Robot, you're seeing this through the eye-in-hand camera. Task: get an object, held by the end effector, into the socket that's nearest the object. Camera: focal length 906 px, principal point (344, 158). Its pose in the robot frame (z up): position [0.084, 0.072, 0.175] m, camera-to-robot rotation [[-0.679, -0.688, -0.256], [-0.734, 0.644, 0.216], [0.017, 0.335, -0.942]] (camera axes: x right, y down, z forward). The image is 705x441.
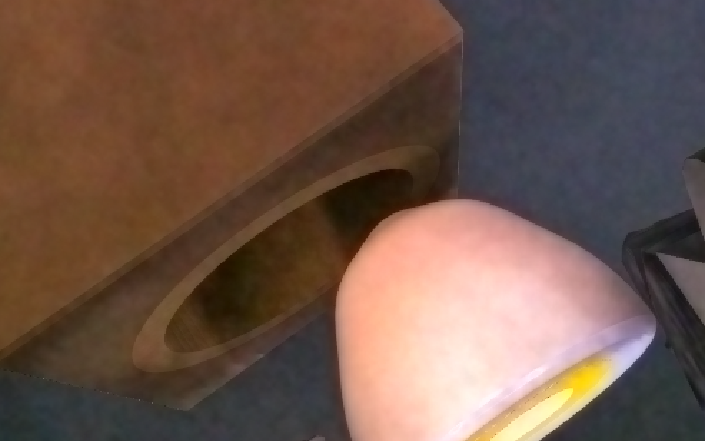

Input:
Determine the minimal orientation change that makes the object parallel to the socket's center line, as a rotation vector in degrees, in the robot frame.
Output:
[0, -9, 0]

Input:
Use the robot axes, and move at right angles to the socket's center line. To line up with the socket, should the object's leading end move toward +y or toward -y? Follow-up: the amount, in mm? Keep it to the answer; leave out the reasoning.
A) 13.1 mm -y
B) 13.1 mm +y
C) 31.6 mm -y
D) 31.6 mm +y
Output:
B

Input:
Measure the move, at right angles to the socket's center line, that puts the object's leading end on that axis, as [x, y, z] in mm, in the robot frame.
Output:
[1.9, 13.1, 2.7]

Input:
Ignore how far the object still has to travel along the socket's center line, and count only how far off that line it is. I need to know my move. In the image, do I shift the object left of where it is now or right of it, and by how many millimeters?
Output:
Left of it, 13.5 mm

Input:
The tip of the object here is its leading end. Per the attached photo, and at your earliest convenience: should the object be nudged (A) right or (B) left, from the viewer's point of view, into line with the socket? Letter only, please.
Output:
B

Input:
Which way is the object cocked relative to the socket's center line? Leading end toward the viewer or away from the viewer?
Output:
away

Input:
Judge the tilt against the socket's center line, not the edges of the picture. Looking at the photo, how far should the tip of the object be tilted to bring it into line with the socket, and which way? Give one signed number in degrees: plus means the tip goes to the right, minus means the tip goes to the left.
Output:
-2°

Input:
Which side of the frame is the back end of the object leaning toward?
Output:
Left

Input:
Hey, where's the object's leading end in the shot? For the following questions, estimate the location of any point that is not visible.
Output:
(387, 222)

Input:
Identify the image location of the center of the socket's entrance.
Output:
(294, 264)

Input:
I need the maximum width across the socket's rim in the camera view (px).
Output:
298 px

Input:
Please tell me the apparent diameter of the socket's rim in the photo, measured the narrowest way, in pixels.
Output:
80 px

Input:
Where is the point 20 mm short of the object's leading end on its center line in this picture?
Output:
(472, 343)

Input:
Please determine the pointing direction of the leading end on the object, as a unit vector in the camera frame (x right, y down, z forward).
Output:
[-0.51, -0.73, 0.46]

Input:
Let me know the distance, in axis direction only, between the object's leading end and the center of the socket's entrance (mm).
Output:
3.0 mm

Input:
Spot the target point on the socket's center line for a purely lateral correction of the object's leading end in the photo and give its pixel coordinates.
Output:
(306, 282)

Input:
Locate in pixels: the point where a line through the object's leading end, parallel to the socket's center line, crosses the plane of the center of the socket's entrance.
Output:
(374, 204)
